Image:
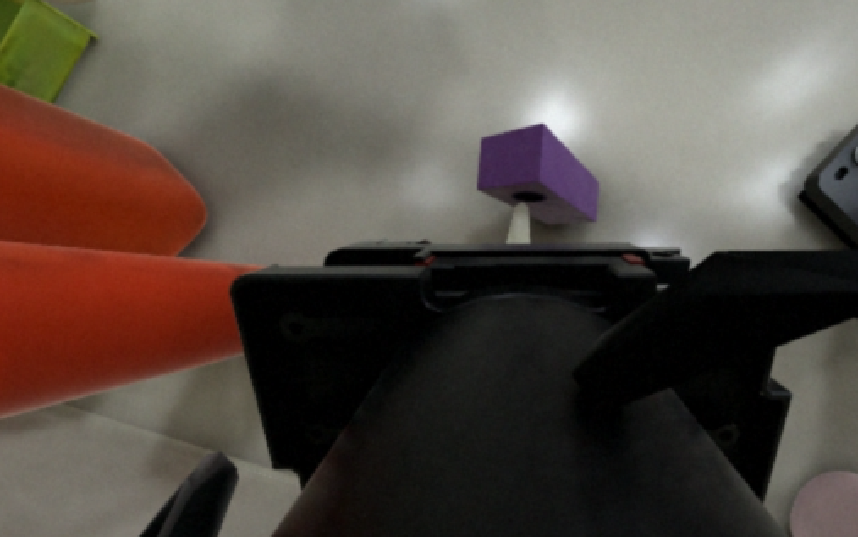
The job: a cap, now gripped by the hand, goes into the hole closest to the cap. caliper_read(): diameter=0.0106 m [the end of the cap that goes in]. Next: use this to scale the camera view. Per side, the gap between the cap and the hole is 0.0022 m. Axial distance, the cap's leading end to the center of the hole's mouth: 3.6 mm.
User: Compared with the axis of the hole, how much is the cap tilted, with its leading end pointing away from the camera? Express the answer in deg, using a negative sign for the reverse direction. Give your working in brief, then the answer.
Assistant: If it were straight, the cap would be seen about 75° from end-on
It's seen about 66° from end-on
Its rear end leans 75 - 66 = 9° toward the camera, so its leading end points away from the camera
So: 9
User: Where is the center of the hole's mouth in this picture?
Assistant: [528, 197]
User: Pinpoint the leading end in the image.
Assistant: [522, 203]
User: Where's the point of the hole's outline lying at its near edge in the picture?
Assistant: [529, 192]
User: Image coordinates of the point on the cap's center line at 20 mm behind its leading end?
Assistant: [518, 241]
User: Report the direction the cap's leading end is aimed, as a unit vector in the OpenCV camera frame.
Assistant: [0.10, -0.98, 0.19]
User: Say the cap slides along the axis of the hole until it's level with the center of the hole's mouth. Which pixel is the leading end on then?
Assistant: [522, 196]
